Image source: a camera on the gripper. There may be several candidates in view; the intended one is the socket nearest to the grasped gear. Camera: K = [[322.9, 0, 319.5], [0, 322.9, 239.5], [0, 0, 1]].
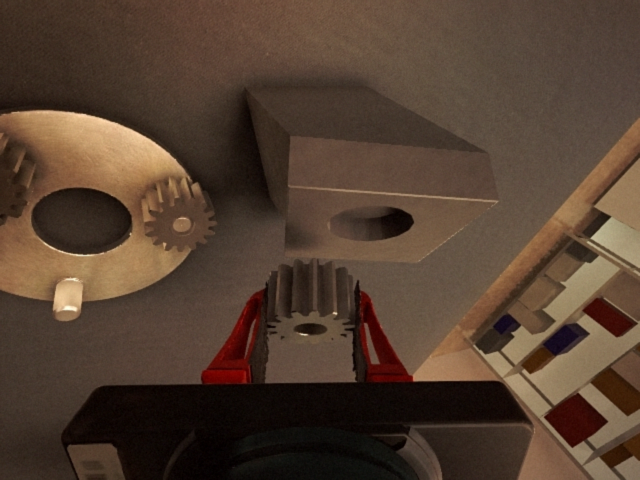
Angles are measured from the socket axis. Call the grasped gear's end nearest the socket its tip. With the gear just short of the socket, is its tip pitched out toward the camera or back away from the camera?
Back away from the camera

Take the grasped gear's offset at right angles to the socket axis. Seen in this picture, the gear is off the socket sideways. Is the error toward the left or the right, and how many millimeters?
Toward the left, 31 mm

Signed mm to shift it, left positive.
-31 mm

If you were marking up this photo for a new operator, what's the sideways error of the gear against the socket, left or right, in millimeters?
Left, 31 mm

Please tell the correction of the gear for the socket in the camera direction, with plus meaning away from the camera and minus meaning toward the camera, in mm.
+3 mm

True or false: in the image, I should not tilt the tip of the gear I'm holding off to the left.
True
